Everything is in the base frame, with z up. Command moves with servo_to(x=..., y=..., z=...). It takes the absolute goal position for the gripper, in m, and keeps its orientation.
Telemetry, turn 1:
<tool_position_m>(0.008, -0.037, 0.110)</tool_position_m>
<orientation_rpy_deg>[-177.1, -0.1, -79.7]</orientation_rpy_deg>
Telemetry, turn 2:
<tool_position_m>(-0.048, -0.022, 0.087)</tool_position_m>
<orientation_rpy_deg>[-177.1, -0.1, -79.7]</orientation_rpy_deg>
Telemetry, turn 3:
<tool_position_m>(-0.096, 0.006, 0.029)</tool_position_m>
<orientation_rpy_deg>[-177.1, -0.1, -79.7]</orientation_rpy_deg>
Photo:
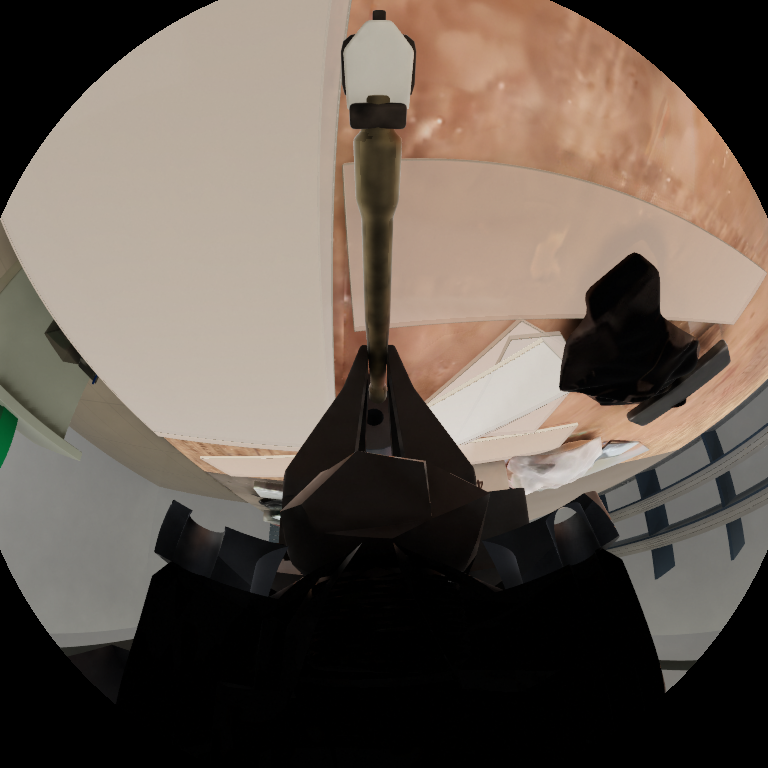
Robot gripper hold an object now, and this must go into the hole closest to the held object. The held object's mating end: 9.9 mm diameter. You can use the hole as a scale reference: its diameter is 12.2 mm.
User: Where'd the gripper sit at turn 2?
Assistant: (-0.048, -0.022, 0.087)
